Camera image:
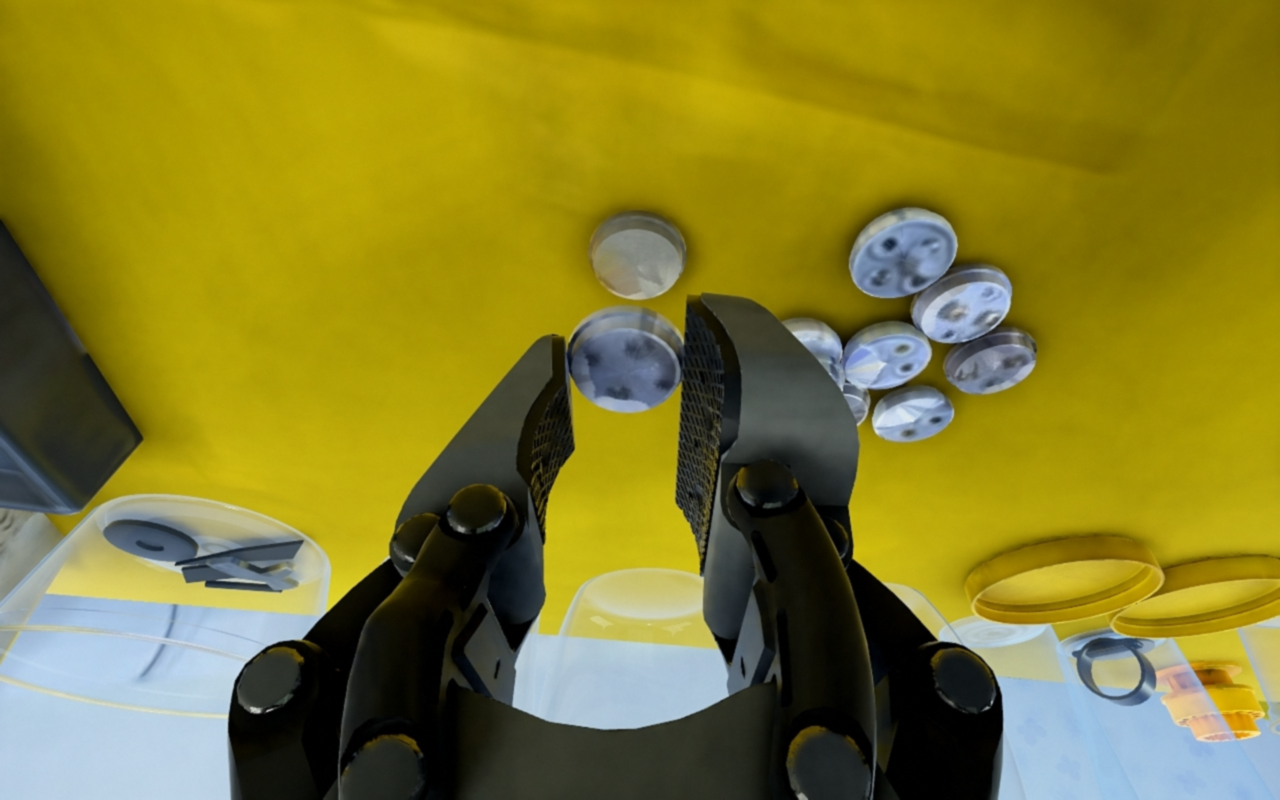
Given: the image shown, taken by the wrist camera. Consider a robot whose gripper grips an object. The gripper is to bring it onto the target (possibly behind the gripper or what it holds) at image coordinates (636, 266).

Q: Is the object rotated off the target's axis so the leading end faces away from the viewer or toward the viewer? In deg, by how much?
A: Away, 8.7°
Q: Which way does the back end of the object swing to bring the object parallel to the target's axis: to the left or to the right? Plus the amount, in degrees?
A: Right, 1.1°
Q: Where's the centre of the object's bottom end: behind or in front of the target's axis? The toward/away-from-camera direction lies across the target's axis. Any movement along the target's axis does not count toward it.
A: In front
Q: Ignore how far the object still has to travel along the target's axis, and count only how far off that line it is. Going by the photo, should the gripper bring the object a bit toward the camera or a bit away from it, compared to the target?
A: A bit away from the camera, 4.6 mm.
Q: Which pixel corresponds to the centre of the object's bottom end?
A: (627,353)
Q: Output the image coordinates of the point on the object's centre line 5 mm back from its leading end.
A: (626,368)
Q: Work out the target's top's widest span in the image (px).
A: 89 px
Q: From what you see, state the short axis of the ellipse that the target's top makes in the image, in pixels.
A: 71 px
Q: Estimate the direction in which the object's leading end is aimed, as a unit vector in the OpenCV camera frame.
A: [0.03, -0.67, 0.74]
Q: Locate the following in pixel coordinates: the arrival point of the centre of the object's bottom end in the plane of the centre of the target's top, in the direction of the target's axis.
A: (631,251)
